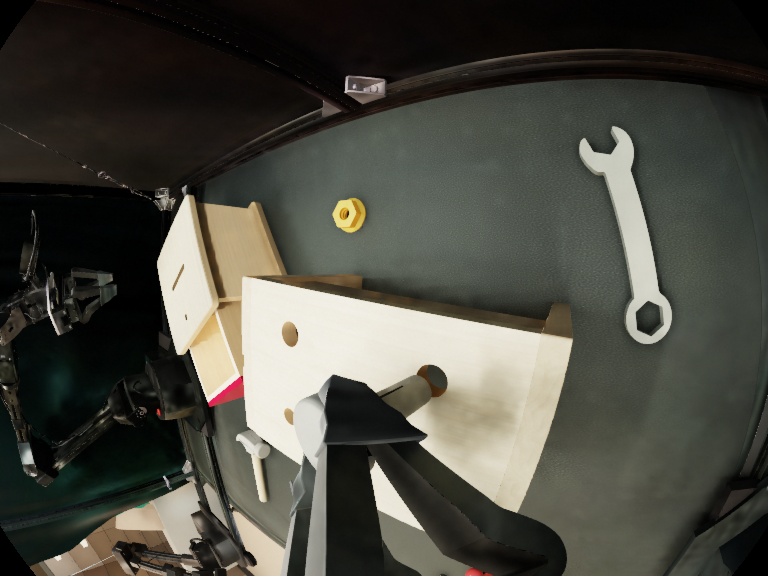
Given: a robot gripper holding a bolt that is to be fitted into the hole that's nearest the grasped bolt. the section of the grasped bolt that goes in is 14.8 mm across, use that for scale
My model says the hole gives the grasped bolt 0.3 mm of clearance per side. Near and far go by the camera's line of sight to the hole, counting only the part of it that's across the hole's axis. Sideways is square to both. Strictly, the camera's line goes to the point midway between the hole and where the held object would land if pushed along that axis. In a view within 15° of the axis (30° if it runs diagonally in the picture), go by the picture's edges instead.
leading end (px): [418, 389]
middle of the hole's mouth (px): [431, 381]
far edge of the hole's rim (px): [419, 389]
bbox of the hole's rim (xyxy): [416, 364, 447, 397]
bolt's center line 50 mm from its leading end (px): [330, 439]
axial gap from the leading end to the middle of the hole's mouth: 3.1 mm
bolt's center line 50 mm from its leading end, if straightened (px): [348, 437]
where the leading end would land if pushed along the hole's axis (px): [421, 387]
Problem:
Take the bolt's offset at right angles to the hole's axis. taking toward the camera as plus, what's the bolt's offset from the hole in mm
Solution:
-6.1 mm
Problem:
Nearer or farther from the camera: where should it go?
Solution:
nearer
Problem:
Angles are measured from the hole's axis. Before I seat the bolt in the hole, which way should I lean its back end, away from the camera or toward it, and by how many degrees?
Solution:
Toward the camera, by 11 degrees.
